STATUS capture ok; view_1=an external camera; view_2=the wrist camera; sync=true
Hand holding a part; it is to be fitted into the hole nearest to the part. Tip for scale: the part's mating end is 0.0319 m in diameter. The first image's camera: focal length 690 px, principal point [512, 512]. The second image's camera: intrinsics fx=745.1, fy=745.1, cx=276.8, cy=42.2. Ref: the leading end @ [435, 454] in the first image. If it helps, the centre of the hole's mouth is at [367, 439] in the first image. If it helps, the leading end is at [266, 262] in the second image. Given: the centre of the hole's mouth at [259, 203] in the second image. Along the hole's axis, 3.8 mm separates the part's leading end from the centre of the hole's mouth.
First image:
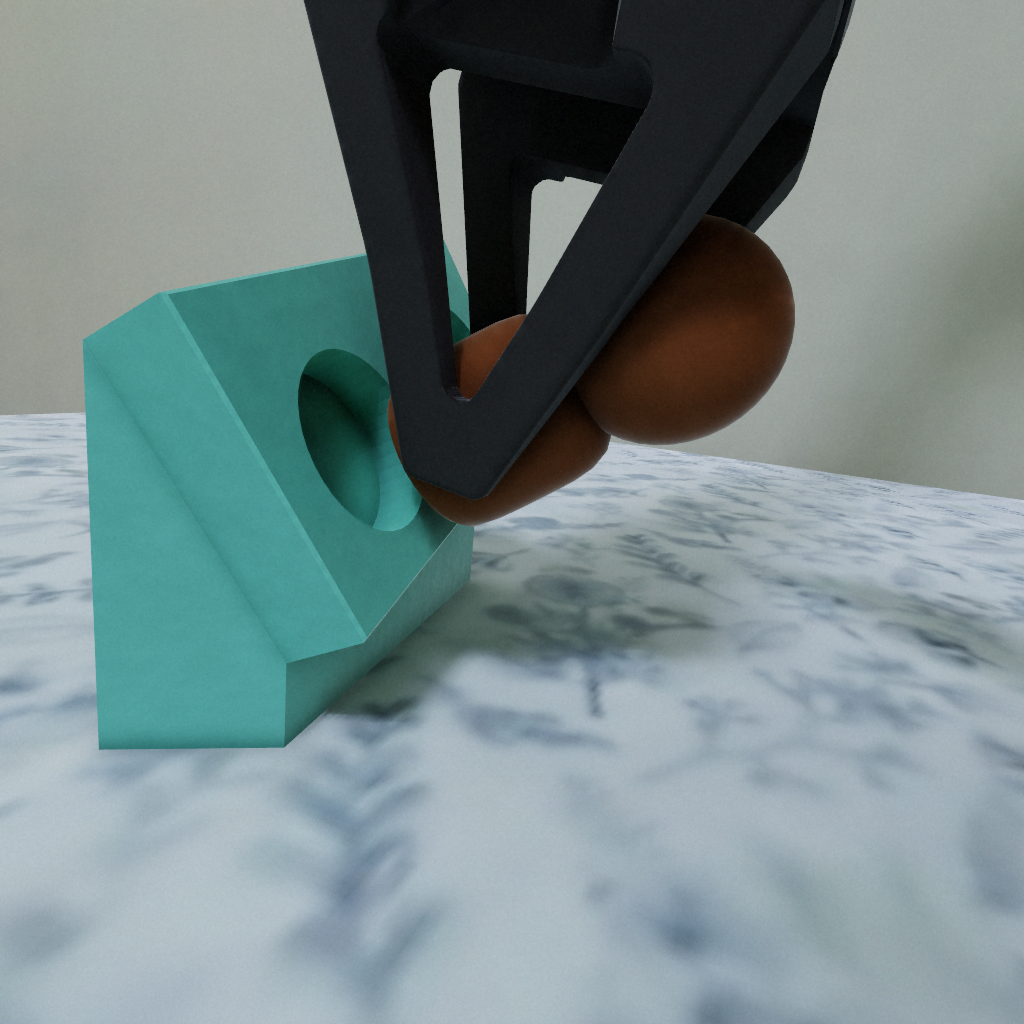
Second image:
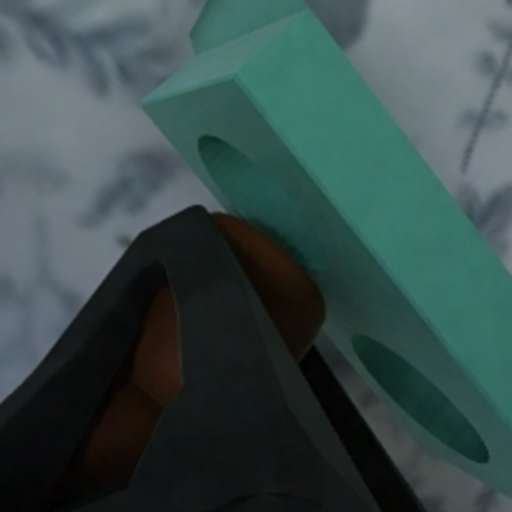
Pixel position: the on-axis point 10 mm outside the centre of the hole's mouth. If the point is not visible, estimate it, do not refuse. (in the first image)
[415, 419]
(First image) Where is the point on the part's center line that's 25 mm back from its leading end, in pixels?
[550, 395]
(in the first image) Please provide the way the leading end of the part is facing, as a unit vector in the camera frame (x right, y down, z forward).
[-0.85, 0.38, 0.36]
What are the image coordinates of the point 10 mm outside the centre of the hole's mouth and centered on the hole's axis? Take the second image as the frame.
[220, 242]
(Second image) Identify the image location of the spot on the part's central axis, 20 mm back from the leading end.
[198, 348]
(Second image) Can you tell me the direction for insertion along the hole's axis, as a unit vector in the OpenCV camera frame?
[0.68, -0.60, 0.41]
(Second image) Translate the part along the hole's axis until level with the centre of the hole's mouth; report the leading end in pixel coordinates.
[279, 248]
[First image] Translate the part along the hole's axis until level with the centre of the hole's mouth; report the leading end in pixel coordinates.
[418, 460]
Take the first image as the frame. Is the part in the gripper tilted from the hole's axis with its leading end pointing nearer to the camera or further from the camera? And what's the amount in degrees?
3.1° nearer
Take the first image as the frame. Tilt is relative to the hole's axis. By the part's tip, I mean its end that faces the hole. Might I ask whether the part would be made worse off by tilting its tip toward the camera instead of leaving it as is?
Yes
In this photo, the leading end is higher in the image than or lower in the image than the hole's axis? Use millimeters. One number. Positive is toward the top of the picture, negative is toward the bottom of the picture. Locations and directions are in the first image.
-6.9
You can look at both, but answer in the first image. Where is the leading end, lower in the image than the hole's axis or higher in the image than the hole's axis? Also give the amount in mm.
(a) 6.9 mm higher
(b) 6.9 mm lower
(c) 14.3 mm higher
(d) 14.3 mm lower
b
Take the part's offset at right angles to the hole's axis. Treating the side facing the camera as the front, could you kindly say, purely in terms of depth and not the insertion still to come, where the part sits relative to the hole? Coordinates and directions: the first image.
Behind it
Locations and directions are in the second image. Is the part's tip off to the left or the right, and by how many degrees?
The left, 5.3°
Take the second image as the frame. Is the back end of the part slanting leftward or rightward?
It slants rightward.
